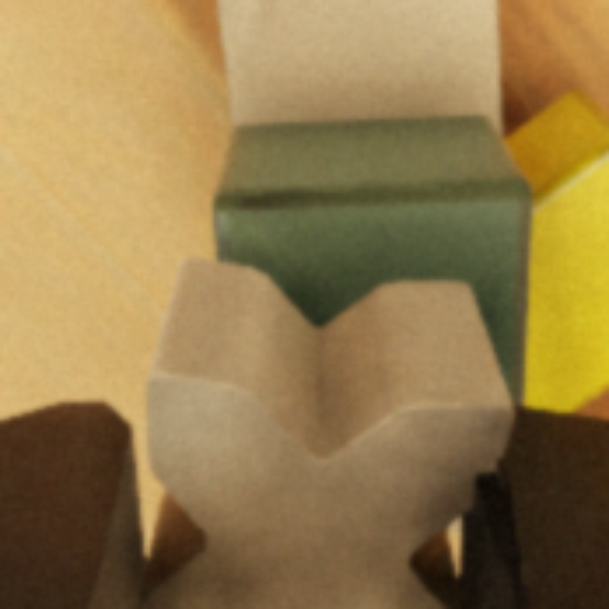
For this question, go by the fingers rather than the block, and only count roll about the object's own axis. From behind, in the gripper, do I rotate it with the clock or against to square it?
against

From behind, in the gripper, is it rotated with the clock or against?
with

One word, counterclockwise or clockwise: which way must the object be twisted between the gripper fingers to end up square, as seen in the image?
counterclockwise

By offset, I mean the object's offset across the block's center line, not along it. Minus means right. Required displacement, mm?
-6.3 mm

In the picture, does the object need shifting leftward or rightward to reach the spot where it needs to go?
It needs shifting rightward.

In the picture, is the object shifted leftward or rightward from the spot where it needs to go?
It's shifted leftward.

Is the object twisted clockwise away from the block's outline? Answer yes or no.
Yes

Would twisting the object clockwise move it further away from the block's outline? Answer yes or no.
Yes

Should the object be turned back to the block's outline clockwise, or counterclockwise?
counterclockwise

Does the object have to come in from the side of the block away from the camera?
Yes

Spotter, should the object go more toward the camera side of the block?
Yes
